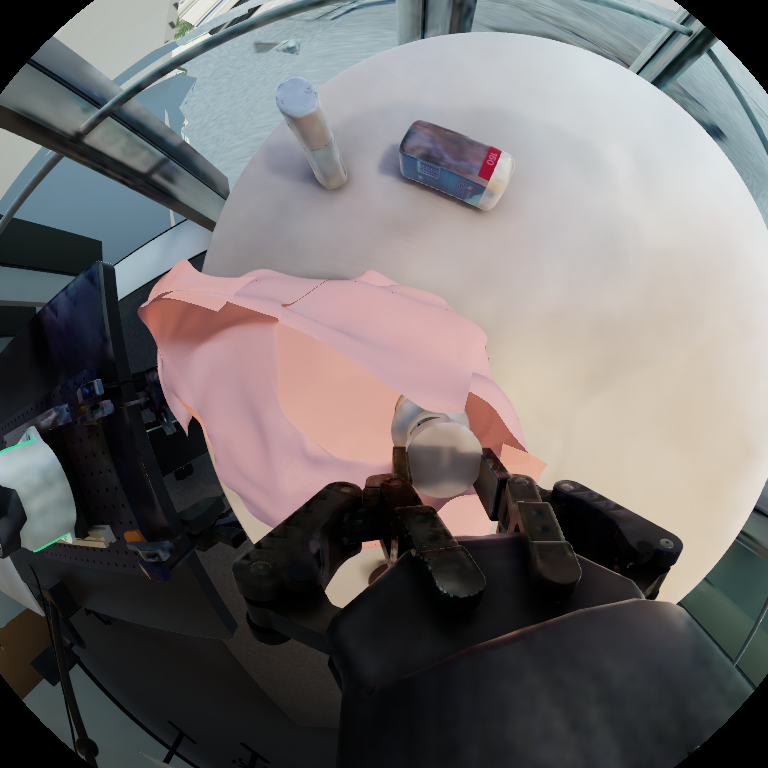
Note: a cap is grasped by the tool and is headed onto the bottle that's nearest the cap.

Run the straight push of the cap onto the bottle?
Yes. It's lined up and straight, so guide it straight on.

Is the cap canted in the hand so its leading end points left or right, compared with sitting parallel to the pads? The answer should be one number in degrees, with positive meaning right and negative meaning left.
3

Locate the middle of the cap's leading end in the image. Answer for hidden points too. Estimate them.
(441, 454)

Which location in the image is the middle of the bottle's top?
(433, 440)

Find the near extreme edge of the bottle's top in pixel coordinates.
(425, 417)

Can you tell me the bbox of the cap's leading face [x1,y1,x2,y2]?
[404, 418, 477, 488]

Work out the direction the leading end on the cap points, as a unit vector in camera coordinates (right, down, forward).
[0.05, -0.11, 0.99]

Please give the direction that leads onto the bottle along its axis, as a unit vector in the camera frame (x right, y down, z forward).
[0.06, -0.10, 0.99]

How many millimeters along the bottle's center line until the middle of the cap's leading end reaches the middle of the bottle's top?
34.4 mm

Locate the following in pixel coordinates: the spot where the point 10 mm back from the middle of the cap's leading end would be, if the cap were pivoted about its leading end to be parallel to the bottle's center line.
(443, 460)

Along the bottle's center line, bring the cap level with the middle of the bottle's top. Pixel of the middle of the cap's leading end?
(435, 437)
